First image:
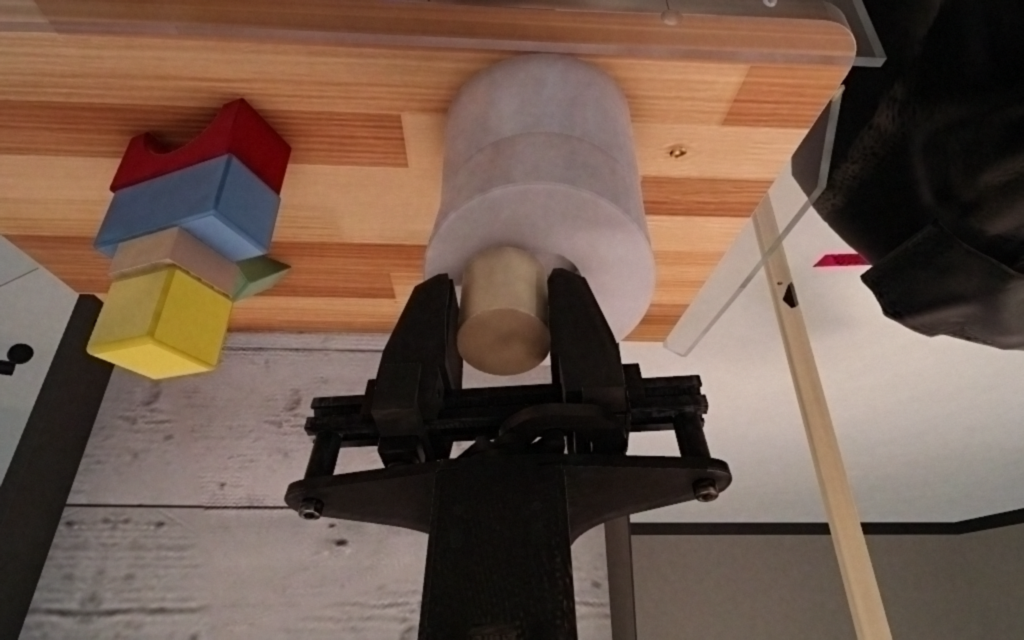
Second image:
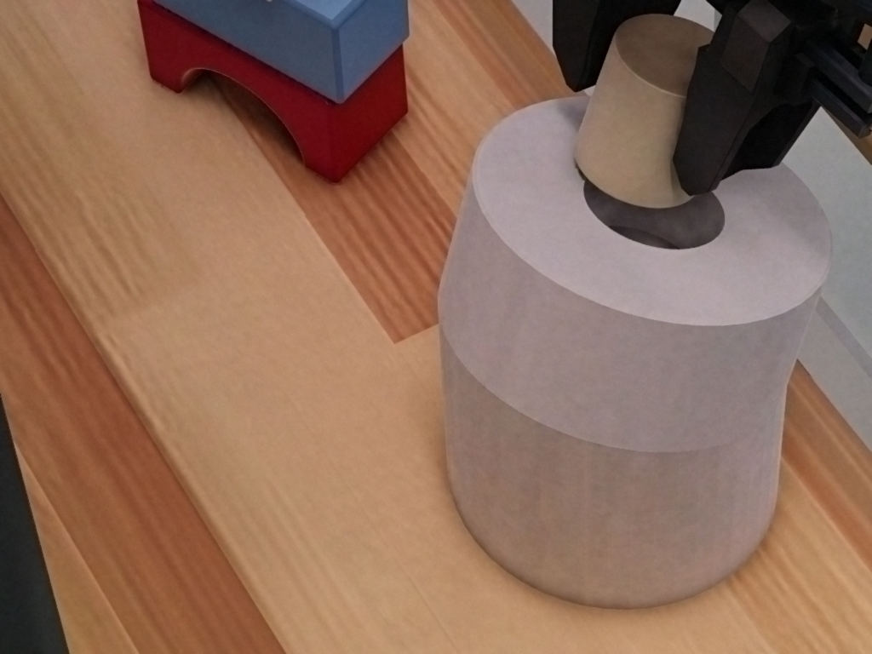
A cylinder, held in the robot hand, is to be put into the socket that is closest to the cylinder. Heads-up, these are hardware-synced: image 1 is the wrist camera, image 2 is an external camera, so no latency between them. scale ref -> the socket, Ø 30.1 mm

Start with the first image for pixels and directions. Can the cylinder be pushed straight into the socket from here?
No. Swing the cylinder's back end 3.8° left, pivoting on its leading end. Move the cylinder 10.9 mm right and 2.4 mm away from the camera. Then push it straight in.
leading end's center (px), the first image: [505, 280]
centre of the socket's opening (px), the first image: [537, 287]
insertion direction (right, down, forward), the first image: [0.07, -0.67, 0.74]
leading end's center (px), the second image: [636, 165]
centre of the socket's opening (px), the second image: [654, 203]
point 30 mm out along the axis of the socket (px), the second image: [691, 85]
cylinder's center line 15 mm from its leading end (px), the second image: [658, 110]
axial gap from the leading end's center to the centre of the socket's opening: 1.4 mm
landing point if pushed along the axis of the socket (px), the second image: [635, 170]
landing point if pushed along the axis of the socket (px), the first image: [505, 278]

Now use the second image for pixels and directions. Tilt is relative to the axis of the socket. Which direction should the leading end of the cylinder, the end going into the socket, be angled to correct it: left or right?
right

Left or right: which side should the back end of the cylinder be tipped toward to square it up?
Left
